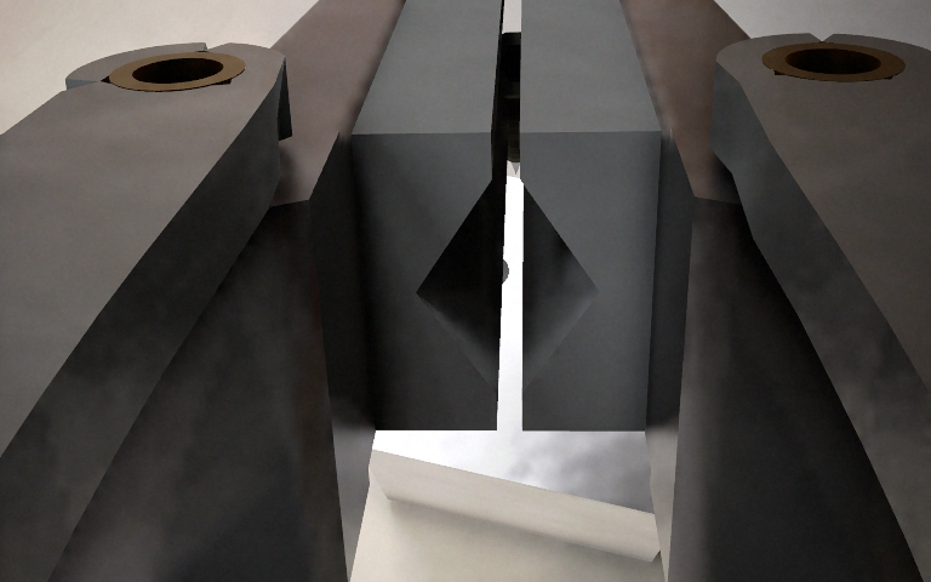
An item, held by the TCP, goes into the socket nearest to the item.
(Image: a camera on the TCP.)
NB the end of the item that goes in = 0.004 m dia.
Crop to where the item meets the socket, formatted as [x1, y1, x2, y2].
[270, 0, 680, 410]
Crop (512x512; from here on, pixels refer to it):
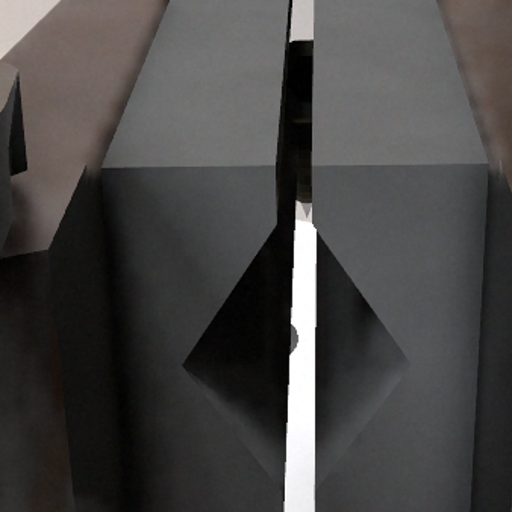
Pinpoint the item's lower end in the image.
(307, 218)
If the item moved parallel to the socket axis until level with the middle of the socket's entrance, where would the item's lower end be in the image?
(309, 335)
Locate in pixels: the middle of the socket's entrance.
(276, 338)
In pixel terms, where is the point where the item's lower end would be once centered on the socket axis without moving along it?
(268, 222)
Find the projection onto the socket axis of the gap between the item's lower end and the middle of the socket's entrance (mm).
30 mm
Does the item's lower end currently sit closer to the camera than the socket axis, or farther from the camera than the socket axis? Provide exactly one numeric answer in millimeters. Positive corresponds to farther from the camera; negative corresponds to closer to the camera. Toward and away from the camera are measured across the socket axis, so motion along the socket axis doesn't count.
0
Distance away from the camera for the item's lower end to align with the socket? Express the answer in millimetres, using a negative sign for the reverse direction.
0
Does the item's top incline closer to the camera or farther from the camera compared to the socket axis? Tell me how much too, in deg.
closer, 3°
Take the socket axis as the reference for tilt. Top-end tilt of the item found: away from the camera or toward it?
The top end is tilted 3° toward the camera.
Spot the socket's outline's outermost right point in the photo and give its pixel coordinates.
(298, 337)
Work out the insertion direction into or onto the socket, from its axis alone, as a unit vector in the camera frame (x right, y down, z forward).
[0.05, 0.37, 0.93]
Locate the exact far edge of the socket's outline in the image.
(275, 318)
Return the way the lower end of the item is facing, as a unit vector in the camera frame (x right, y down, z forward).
[0.05, 0.32, 0.95]
